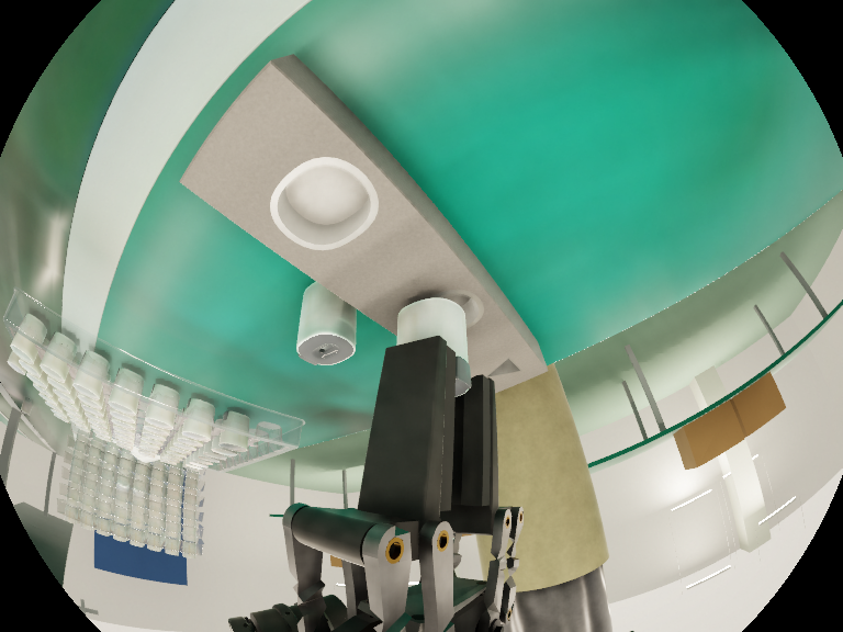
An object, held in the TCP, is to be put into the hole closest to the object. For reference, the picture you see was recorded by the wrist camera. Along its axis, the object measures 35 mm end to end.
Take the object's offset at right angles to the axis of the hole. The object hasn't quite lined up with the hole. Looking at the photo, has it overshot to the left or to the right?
It has overshot to the left.
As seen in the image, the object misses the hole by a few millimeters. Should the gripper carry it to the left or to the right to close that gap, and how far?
To the right, 6.8 mm
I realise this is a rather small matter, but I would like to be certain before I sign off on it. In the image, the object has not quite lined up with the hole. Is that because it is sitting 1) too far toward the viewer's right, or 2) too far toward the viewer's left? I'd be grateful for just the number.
2
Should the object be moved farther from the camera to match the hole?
Yes
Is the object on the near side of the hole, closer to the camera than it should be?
Yes
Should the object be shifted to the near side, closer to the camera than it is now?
No
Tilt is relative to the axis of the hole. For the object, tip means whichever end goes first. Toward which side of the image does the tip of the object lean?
Right
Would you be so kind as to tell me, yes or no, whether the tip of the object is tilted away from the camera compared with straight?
No
